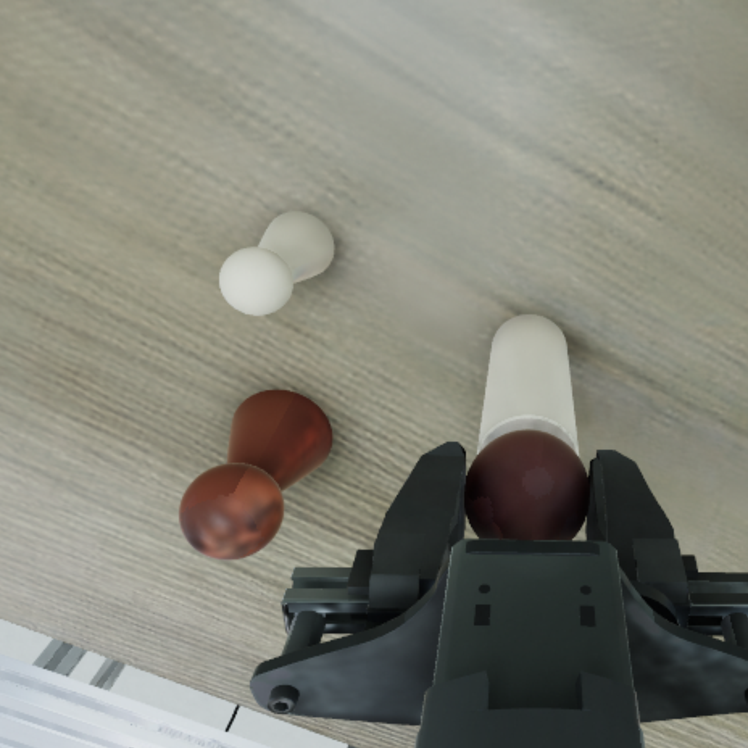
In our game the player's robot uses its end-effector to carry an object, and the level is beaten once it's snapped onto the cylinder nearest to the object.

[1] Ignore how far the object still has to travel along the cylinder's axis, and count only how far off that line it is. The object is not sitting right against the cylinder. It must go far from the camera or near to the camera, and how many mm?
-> Far from the camera, by 3.3 mm.
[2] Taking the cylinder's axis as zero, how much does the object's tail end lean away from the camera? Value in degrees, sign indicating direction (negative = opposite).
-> -1
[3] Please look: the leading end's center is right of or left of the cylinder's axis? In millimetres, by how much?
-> 0.0 mm
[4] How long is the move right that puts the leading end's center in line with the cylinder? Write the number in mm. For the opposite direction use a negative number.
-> 0.0
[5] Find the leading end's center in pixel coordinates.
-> (527, 476)
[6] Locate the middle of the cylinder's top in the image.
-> (528, 464)
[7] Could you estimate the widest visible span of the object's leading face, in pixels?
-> 109
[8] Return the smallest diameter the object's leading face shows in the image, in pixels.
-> 95
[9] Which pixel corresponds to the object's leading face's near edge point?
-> (528, 427)
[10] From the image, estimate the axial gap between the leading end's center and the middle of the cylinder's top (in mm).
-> 12.5
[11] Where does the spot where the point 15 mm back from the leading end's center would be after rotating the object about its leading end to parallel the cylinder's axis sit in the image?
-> (527, 506)
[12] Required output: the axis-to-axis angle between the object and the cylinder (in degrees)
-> 1
